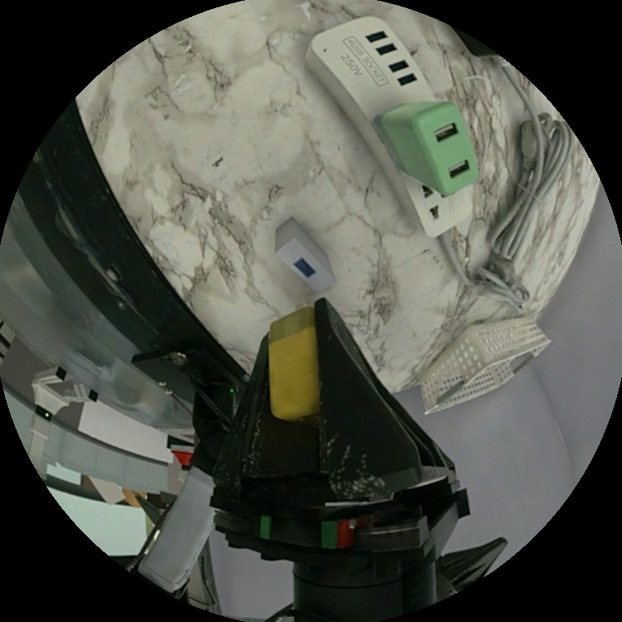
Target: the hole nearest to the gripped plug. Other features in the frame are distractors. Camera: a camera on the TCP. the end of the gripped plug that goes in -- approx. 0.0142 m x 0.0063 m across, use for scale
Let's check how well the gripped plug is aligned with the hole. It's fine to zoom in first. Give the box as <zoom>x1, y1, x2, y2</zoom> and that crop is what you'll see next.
<zoom>220, 240, 390, 410</zoom>
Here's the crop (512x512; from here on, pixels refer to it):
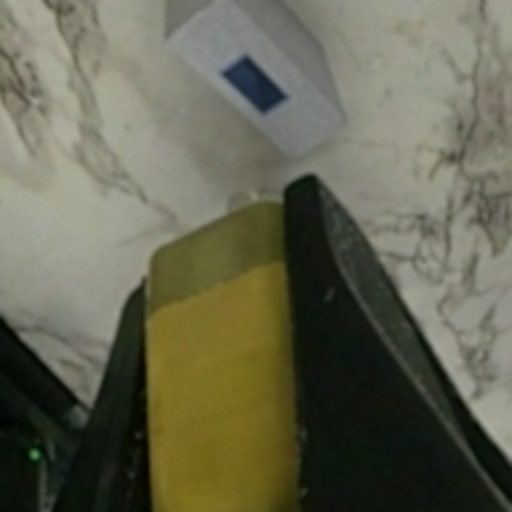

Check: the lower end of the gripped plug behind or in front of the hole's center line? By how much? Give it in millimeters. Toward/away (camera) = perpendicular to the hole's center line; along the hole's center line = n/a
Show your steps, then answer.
Leading end at (258, 211), hole at (255, 85)
Gap along the axis ≈ 35.6 mm
Pushed straight in, it lands at (242, 99)
Its miss has a component of 11.4 px away from the viewer
Scale that way ≈ 3.52 px/mm
Offset = 11.4 / 3.52 = 3.2 mm
Answer: 3.2 mm behind

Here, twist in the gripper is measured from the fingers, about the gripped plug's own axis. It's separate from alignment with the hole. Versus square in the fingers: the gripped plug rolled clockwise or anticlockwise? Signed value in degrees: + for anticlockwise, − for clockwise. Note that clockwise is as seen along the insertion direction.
-9

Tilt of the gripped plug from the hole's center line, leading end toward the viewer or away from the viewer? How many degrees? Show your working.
Leading end at (258, 211)
50 mm back along its center line: (295, 462)
If it were straight, that would be at (294, 459)
The difference has a component of 3.2 px away from the viewer
At about 2.44 px/mm, that's 3.2 / 2.44 = 1.3 mm
Its tail end leans asin(1.3 / 50) = 1° that way, so its leading end points toward the viewer
Answer: 1 degree toward
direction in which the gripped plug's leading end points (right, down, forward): [-0.12, -0.74, 0.66]
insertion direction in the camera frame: [-0.12, -0.72, 0.68]
